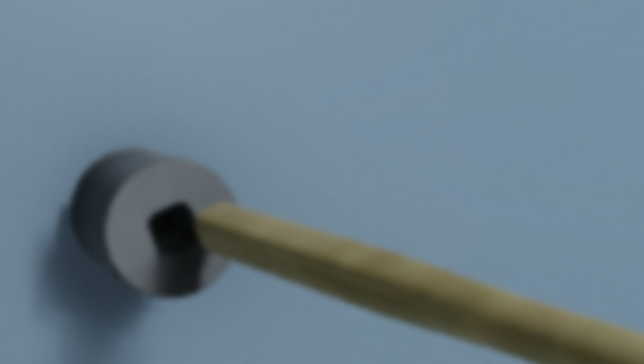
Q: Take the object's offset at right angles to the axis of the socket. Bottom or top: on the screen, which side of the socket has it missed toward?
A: top
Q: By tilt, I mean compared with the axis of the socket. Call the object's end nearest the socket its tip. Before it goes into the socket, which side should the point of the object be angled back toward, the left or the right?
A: It should be angled back toward the right.
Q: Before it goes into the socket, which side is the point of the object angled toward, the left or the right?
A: It's angled toward the left.
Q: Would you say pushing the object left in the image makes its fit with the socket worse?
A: No
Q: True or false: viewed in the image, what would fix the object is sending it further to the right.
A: False
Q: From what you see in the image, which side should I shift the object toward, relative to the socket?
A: The left
